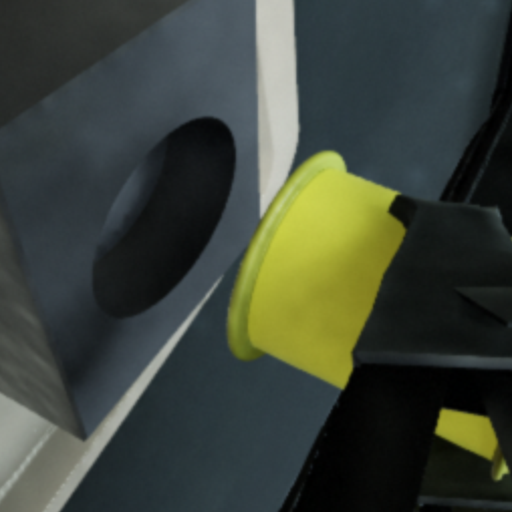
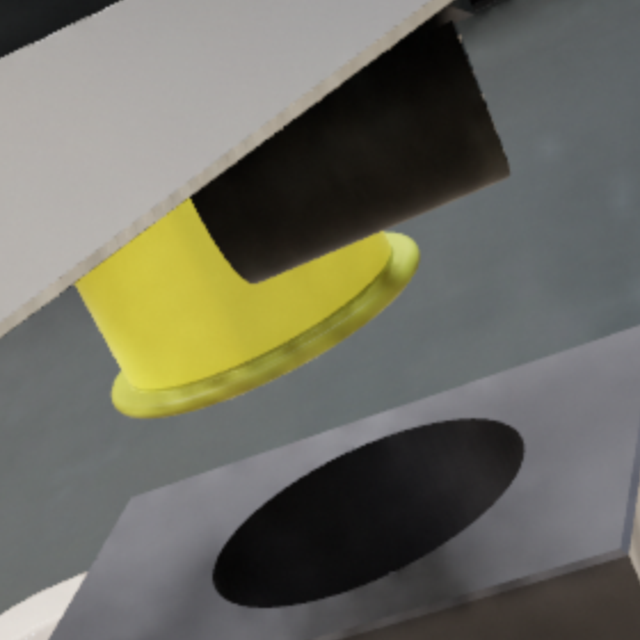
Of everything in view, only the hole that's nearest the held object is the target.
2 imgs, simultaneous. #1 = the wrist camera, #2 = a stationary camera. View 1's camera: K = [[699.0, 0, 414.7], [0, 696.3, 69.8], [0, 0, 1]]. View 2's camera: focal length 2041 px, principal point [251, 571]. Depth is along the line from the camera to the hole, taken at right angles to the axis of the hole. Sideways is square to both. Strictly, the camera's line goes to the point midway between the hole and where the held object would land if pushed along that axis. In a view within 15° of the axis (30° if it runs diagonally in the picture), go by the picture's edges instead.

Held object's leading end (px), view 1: [289, 250]
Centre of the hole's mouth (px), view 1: [173, 215]
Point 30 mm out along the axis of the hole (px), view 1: [332, 289]
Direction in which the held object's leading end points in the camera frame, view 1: [-0.91, -0.31, 0.26]
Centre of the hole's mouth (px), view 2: [365, 509]
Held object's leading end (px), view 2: [267, 330]
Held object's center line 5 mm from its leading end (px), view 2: [245, 287]
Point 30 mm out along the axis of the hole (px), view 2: [240, 253]
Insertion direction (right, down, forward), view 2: [0.43, 0.82, 0.38]
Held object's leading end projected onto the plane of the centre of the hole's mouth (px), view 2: [353, 505]
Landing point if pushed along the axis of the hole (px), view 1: [179, 200]
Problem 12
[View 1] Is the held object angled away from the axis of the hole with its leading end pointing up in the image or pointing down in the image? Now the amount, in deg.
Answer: Down, 1°
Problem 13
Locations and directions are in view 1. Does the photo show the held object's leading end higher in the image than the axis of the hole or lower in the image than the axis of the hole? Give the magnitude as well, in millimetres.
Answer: Higher, 2.6 mm
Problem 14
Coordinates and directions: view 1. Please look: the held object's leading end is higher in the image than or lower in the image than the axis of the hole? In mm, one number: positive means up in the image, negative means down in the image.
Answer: 2.6
